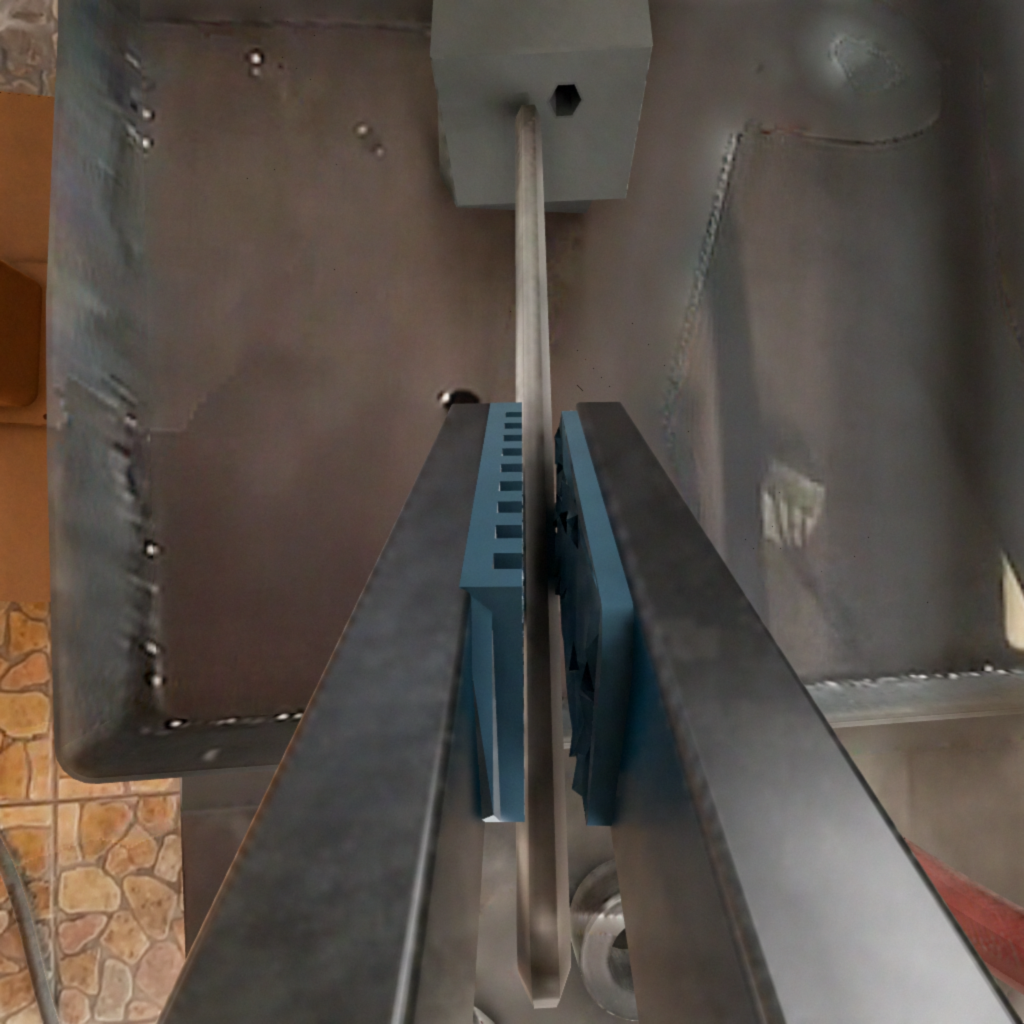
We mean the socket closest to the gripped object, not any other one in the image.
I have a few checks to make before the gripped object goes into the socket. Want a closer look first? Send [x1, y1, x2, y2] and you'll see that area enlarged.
[420, 80, 590, 250]
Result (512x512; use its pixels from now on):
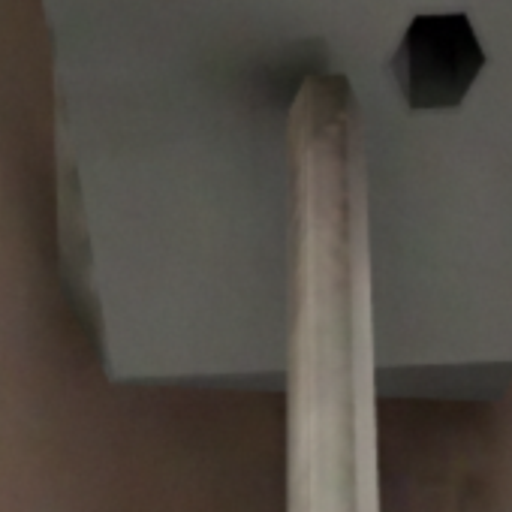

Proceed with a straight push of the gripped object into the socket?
Not yet. Tilt the gripped object's back end 9° away from the camera, pivoting on its leading end. Move the gripped object 8 mm right. Then guide it straight in.
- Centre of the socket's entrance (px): (437, 62)
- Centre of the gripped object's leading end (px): (325, 113)
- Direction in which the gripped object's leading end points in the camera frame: [0.00, -0.90, 0.45]
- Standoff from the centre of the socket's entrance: 4 mm
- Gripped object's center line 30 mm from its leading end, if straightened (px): (330, 442)
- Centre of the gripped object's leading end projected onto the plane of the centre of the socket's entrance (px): (324, 72)
